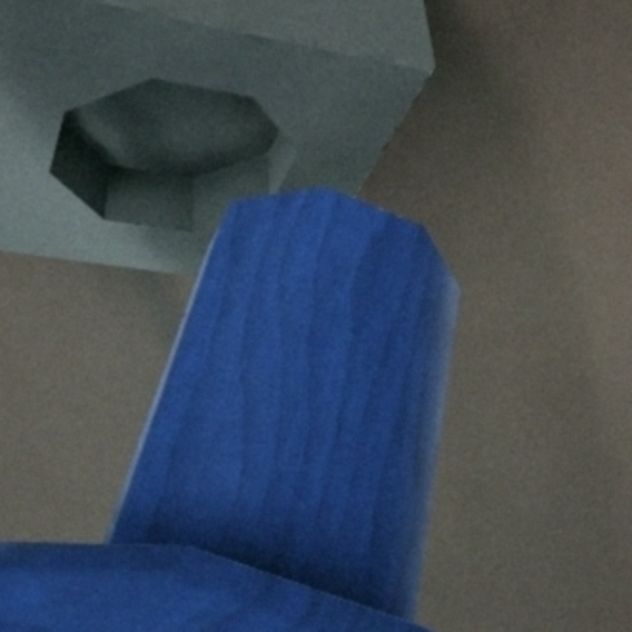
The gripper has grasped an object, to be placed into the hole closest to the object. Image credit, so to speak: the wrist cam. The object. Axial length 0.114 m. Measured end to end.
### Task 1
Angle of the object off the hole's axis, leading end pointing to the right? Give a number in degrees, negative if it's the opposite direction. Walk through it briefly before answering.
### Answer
Leading end at (331, 268)
30 mm back along its center line: (281, 470)
If it were straight, that would be at (346, 479)
The difference has a component of 65.4 px to the left
At about 8.21 px/mm, that's 65.4 / 8.21 = 8.0 mm
Its tail end leans asin(8.0 / 30) = 15° that way, so its leading end points to the right
Final answer: 15
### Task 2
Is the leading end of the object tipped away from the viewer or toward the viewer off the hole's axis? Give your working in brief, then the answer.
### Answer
If it were straight, the object would be seen about 58° from end-on
It's seen about 56° from end-on
Its tail end leans 58 - 56 = 2° toward the viewer, so its leading end points away from the viewer
Final answer: away
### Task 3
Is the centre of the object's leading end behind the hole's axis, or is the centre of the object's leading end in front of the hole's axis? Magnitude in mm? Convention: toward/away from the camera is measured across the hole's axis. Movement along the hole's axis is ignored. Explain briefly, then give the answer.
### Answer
Leading end at (331, 268), hole at (173, 162)
Gap along the axis ≈ 18.4 mm
Pushed straight in, it lands at (323, 166)
Its miss has a component of 6.6 px away from the viewer
Scale that way ≈ 4.06 px/mm
Offset = 6.6 / 4.06 = 1.6 mm
Final answer: 1.6 mm behind
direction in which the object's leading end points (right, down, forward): [0.19, -0.69, 0.70]
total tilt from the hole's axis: 15°
